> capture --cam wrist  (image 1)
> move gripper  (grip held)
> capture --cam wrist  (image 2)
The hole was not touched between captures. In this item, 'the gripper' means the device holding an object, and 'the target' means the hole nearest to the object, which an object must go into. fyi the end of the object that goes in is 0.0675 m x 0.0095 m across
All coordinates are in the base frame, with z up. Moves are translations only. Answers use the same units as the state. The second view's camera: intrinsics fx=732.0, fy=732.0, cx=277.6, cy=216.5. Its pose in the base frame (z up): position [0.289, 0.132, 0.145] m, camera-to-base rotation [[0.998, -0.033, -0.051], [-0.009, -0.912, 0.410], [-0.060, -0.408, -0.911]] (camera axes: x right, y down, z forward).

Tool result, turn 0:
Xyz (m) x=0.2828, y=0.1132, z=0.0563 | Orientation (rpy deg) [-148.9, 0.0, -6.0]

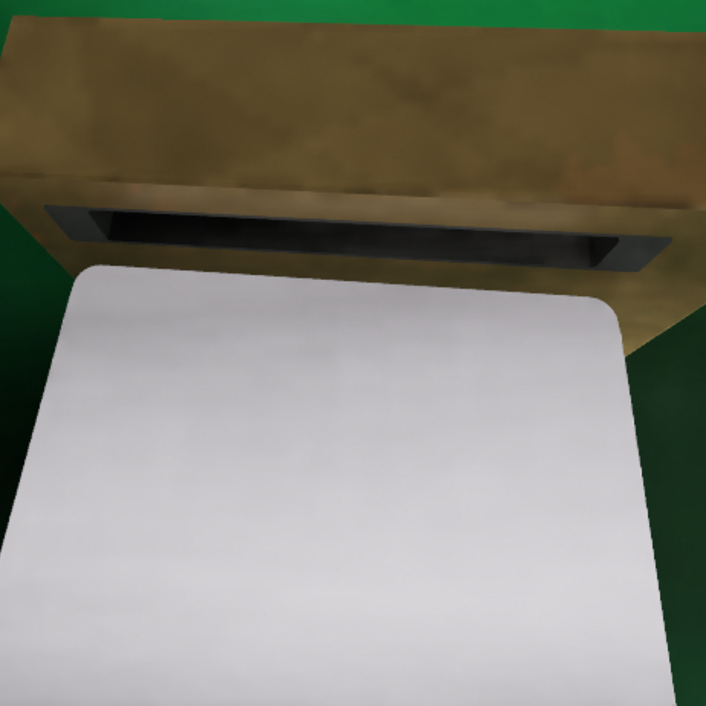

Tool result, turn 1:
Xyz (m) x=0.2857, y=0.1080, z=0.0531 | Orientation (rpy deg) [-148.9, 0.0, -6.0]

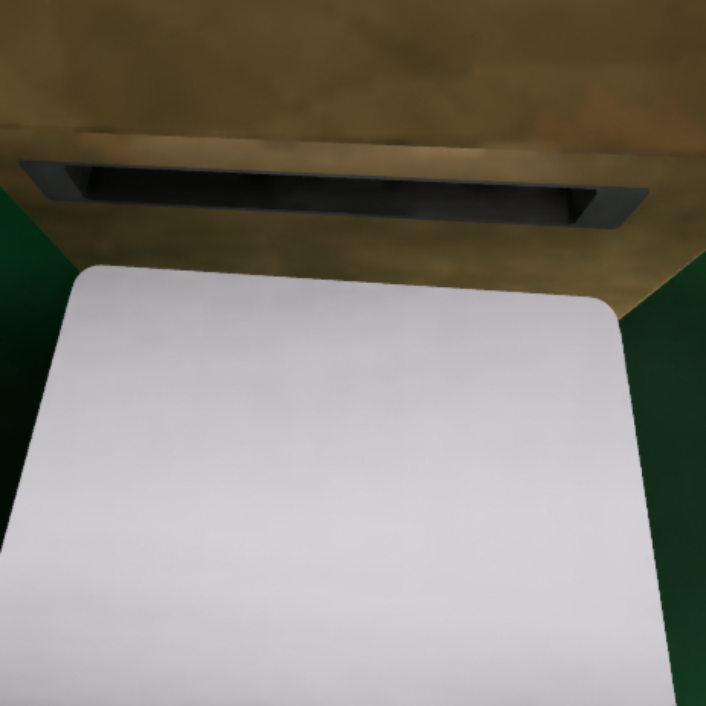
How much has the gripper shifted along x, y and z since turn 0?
x=0.0029, y=-0.0052, z=-0.0032
